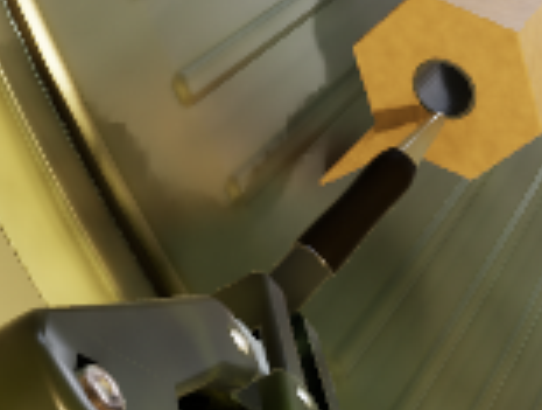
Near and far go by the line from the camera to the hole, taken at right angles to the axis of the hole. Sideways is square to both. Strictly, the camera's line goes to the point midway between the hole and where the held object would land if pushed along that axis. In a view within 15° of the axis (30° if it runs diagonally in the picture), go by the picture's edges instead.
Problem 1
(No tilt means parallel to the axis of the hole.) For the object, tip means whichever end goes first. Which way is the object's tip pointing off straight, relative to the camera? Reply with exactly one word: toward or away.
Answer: toward
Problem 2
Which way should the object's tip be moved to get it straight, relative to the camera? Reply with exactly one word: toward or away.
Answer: away
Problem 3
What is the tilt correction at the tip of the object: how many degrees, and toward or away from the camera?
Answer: 20° away from the camera
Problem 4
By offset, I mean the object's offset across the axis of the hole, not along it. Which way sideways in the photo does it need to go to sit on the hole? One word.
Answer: left
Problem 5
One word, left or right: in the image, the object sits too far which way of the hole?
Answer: right
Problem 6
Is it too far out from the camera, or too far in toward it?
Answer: Too far out from the camera, 2.5 mm.
